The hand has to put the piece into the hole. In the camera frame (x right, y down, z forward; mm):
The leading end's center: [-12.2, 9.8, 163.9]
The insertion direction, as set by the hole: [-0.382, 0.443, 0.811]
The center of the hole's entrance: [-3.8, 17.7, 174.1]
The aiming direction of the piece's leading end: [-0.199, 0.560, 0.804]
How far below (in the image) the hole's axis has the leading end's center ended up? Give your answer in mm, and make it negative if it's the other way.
-2

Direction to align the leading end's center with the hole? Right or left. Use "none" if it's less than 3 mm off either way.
Right

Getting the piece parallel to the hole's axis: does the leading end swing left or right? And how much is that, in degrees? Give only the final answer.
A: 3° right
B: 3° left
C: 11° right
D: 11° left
D

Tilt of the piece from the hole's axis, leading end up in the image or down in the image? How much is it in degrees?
Down, 6°
